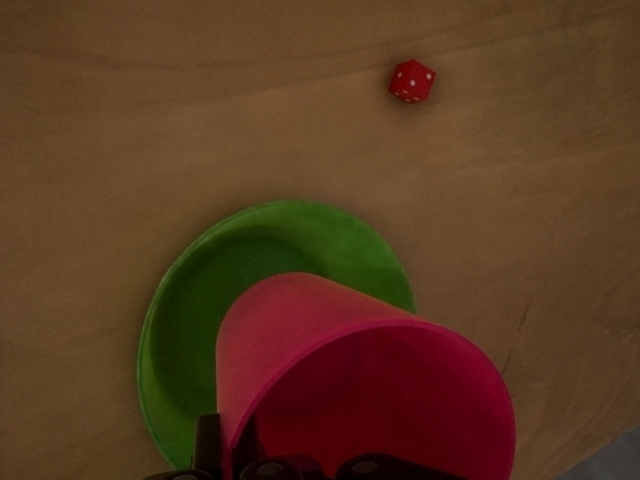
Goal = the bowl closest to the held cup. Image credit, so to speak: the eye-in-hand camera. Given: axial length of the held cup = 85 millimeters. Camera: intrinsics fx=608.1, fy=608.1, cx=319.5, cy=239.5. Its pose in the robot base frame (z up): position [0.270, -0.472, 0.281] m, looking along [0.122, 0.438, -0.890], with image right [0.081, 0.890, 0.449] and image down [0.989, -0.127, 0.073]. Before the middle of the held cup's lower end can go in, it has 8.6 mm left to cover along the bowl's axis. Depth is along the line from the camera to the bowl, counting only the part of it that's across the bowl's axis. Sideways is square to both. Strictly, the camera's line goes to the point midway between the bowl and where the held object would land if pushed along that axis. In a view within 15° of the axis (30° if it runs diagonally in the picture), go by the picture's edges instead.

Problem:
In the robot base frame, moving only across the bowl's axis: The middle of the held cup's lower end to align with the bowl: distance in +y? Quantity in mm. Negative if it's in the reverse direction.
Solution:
4.3

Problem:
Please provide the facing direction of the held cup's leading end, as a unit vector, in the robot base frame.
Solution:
[-0.10, 0.17, -0.98]

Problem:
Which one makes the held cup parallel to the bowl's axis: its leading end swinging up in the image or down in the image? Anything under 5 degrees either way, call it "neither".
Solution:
down

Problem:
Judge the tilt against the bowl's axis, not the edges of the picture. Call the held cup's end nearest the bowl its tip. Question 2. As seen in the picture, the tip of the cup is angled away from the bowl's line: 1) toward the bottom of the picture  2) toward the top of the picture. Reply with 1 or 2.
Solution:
2

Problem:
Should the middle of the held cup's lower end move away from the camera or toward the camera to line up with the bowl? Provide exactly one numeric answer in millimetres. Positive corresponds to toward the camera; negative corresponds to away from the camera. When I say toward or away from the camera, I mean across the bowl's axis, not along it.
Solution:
-7.4

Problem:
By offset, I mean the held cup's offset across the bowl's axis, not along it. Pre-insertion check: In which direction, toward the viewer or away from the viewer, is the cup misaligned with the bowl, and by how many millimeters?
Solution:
Toward the viewer, 7.4 mm

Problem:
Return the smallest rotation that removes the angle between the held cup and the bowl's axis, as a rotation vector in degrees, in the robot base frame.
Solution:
[-10, -6, 0]

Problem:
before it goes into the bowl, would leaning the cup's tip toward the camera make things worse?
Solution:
no

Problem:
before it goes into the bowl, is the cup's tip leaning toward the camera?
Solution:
no

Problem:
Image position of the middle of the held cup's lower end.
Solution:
[290, 344]

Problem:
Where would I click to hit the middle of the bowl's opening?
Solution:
[293, 353]

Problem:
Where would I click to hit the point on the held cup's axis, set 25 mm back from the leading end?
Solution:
[310, 371]

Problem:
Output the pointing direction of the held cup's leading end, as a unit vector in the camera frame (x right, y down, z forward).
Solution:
[-0.30, -0.19, 0.93]

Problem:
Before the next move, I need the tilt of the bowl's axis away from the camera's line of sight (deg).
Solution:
28.3

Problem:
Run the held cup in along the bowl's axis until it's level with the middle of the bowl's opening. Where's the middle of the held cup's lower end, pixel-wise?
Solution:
[281, 339]
